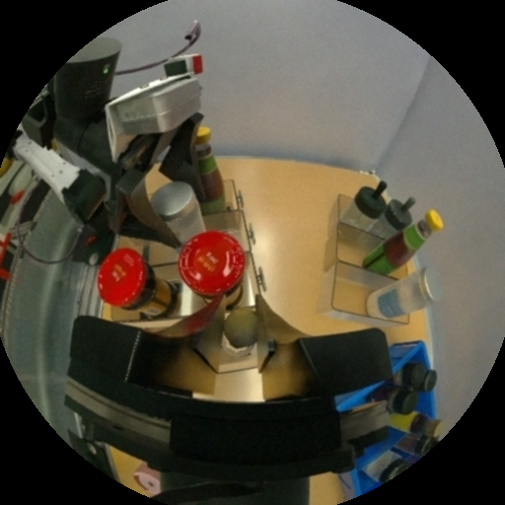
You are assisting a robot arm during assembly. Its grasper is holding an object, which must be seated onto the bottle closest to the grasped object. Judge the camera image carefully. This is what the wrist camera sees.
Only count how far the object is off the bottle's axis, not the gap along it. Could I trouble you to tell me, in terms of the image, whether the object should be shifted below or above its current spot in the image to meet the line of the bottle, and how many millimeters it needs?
Below, 12 mm

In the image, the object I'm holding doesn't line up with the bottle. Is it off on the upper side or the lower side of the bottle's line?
upper

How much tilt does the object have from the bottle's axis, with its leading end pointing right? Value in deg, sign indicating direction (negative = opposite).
2

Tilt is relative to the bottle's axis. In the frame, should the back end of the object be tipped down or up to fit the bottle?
up

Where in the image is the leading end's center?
(243, 324)

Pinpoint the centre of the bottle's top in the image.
(237, 339)

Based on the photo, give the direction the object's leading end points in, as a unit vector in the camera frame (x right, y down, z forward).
[-0.02, 0.21, 0.98]

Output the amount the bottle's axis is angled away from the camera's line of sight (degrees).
1 deg

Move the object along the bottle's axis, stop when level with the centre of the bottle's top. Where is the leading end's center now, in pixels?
(243, 324)

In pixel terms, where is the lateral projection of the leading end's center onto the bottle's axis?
(237, 339)

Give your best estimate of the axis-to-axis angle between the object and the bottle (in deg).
14 deg
